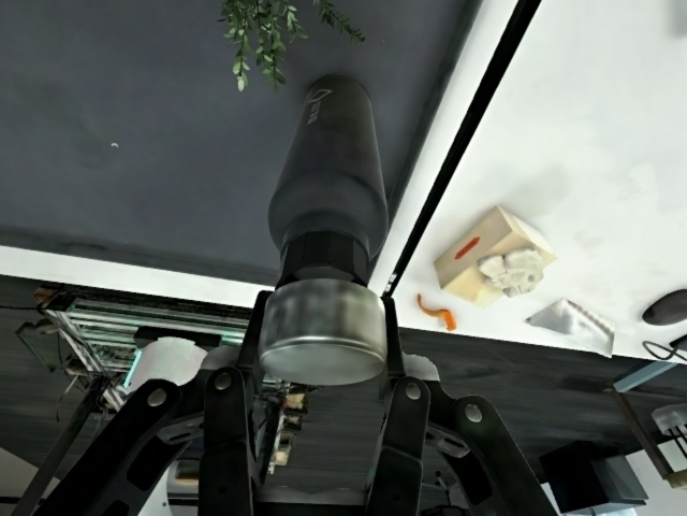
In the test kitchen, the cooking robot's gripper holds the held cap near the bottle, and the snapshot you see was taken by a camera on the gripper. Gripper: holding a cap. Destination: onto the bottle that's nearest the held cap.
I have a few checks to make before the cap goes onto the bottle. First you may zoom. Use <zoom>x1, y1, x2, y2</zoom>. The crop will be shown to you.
<zoom>230, 190, 420, 380</zoom>
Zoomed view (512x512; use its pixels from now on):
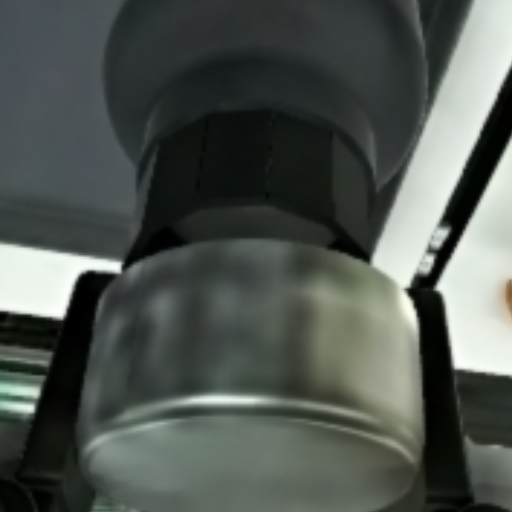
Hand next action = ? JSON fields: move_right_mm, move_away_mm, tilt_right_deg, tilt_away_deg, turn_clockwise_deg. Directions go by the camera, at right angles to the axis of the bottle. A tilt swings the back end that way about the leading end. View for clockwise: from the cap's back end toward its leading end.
{"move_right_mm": -2.1, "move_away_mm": 5.3, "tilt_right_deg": -1, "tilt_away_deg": -9, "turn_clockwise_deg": 0}
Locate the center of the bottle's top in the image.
(248, 287)
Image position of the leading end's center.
(258, 327)
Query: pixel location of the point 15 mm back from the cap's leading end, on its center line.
(254, 418)
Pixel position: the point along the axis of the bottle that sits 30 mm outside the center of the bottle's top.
(236, 446)
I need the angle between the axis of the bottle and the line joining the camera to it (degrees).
50
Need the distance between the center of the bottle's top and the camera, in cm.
14.5 cm
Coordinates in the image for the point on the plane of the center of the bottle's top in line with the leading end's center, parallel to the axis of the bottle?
(262, 267)
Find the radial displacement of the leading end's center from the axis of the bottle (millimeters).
5.7
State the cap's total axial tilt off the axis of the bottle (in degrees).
9
